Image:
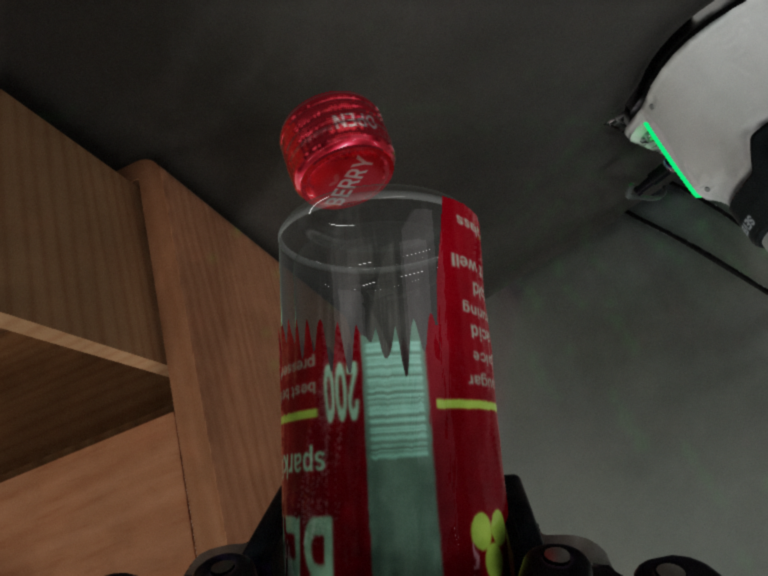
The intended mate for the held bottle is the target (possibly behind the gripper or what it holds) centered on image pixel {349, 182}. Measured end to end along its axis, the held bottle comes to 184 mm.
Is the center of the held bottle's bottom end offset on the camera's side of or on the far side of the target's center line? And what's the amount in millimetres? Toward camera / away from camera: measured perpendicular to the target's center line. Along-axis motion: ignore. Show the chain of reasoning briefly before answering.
Leading end at (377, 223), target at (349, 182)
Gap along the axis ≈ 6.5 mm
Pushed straight on, it lands at (370, 204)
Its miss has a component of 27.3 px away from the camera
Scale that way ≈ 2.08 px/mm
Offset = 27.3 / 2.08 = 13.1 mm
Answer: 13.1 mm to the far side
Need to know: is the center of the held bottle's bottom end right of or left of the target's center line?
Right
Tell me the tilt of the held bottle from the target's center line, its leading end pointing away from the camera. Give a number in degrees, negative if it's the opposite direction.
-5
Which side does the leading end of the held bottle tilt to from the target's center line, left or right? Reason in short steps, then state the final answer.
Leading end at (377, 223)
50 mm back along its center line: (388, 408)
If it were straight, that would be at (439, 395)
The difference has a component of 53.7 px left
At about 4.11 px/mm, that's 53.7 / 4.11 = 13.1 mm
Its tail end leans asin(13.1 / 50) = 15° that way, so its leading end points right
Answer: Right
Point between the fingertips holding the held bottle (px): (401, 507)
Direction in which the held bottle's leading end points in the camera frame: [-0.06, -0.95, 0.30]
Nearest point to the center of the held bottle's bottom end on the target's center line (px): (356, 203)
